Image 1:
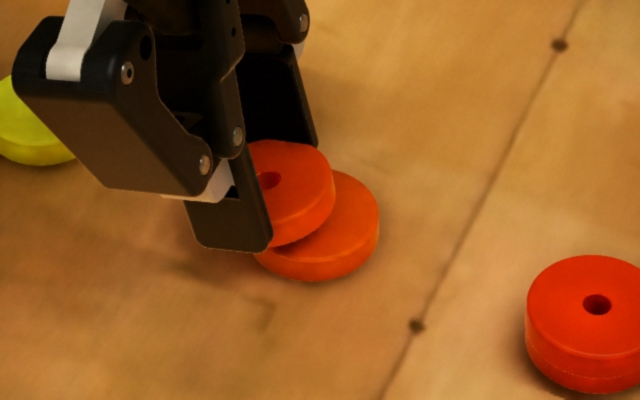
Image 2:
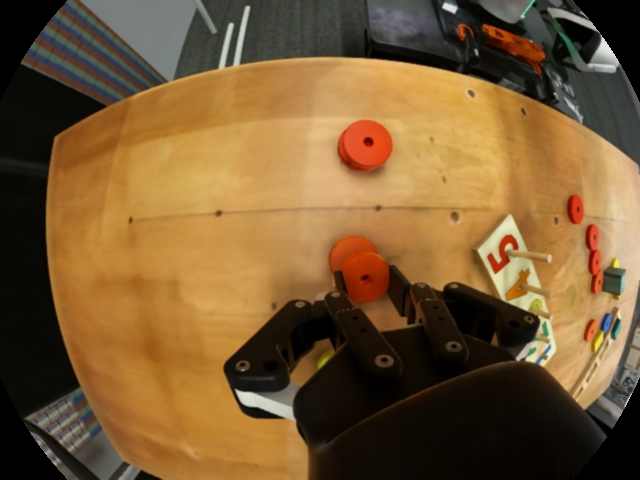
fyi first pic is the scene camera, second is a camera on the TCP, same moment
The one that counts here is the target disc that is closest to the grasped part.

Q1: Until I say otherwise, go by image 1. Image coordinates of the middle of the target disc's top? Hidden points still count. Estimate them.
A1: (312, 212)

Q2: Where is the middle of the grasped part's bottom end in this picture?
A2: (272, 204)

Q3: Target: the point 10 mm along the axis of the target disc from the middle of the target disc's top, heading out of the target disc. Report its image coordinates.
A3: (311, 186)

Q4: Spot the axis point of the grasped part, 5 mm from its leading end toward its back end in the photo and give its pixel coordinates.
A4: (269, 191)

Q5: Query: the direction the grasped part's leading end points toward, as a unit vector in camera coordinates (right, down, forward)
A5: [0.15, 0.73, 0.67]

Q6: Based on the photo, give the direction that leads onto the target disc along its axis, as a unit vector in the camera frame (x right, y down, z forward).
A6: [0.01, 0.71, 0.71]

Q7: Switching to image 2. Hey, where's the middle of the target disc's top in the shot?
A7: (354, 261)

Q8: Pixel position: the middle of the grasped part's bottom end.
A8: (363, 275)

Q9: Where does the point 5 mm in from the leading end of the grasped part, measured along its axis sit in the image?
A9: (365, 277)

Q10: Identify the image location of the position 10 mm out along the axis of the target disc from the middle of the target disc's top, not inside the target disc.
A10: (356, 263)

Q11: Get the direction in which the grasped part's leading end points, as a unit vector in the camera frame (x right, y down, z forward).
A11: [-0.02, -0.20, 0.98]

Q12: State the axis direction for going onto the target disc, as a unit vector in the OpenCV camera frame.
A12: [0.00, -0.05, 1.00]

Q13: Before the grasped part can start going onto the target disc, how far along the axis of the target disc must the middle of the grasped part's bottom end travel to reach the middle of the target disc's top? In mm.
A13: 5 mm

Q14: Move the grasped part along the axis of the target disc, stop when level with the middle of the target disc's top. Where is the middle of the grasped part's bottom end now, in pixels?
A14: (362, 274)

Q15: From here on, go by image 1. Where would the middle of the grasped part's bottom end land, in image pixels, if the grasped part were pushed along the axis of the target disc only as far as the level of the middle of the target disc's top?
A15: (272, 216)

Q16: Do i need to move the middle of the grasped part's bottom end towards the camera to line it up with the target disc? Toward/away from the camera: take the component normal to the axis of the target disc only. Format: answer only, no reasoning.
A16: no

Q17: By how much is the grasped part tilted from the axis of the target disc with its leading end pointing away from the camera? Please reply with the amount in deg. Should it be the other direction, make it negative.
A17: -3

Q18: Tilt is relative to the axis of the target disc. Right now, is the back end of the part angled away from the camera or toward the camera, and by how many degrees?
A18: Away from the camera, 3 degrees

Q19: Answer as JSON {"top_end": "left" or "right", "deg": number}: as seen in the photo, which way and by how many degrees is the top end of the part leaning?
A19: {"top_end": "left", "deg": 8}
